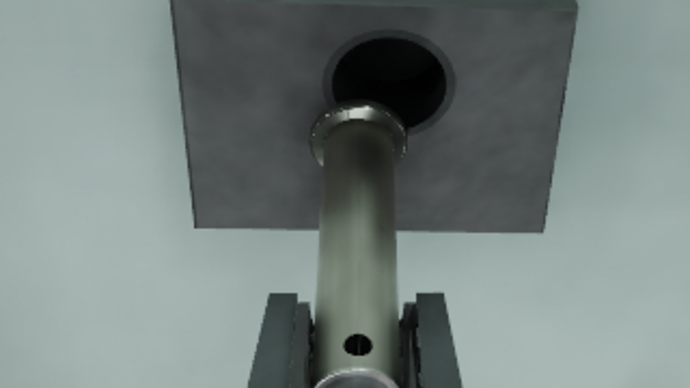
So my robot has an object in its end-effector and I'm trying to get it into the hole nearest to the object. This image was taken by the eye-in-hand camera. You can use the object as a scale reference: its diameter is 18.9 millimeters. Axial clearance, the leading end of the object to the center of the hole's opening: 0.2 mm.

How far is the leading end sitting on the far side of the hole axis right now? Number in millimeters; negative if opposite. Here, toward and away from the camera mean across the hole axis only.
12.2
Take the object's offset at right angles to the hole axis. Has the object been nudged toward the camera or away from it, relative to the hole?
Away from it
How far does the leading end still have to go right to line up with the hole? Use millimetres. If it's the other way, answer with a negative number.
5.6
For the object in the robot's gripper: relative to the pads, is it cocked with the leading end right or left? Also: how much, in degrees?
0°
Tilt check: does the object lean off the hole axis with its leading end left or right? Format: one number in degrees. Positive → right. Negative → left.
-1
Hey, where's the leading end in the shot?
x=358, y=136
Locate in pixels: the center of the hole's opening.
x=389, y=85
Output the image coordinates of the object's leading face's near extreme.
x=359, y=97
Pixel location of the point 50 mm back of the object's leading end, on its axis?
x=357, y=331
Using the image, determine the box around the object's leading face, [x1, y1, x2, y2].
[309, 97, 407, 174]
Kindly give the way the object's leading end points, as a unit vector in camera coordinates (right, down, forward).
[-0.07, -0.60, 0.80]
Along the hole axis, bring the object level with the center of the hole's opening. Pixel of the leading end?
x=358, y=136
